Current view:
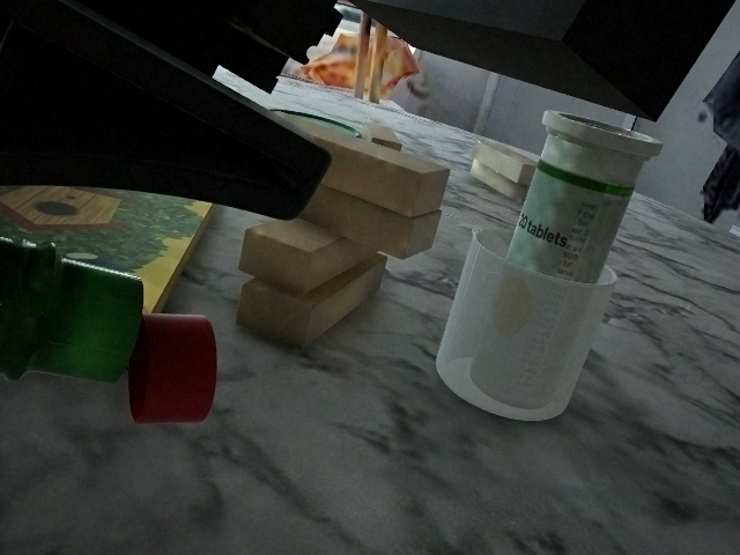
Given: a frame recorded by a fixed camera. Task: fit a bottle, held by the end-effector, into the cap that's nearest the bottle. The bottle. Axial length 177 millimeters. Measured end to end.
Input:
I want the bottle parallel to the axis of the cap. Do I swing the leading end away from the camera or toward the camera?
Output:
Toward

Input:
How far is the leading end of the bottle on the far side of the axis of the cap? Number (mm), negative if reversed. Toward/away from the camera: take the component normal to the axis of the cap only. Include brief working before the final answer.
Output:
Leading end at [123, 329], cap at [138, 368]
Gap along the axis ≈ 4.1 mm
Pushed straight in, it lands at [144, 329]
Its miss has a component of 4.7 px toward the camera
Scale that way ≈ 0.88 px/mm
Offset = 4.7 / 0.88 = 5.3 mm
So: -5.3

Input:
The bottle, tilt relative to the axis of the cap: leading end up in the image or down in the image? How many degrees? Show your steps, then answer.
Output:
Leading end at [123, 329]
20 mm back along its center line: [16, 307]
If it were straight, that would be at [12, 327]
The difference has a component of 19.0 px up in the image
At about 5.33 px/mm, that's 19.0 / 5.33 = 3.6 mm
Its tail end leans asin(3.6 / 20) = 10° that way, so its leading end points down in the image
So: Down, 10°

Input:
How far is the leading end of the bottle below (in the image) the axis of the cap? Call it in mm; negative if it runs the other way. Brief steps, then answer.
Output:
Leading end at [123, 329], cap at [138, 368]
Gap along the axis ≈ 4.1 mm
Pushed straight in, it lands at [144, 329]
Its miss has a component of 38.9 px up in the image
Scale that way ≈ 4.84 px/mm
Offset = 38.9 / 4.84 = 8.0 mm
So: -8.0
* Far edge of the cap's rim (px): [129, 367]
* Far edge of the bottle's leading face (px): [109, 329]
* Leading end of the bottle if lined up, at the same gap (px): [117, 368]
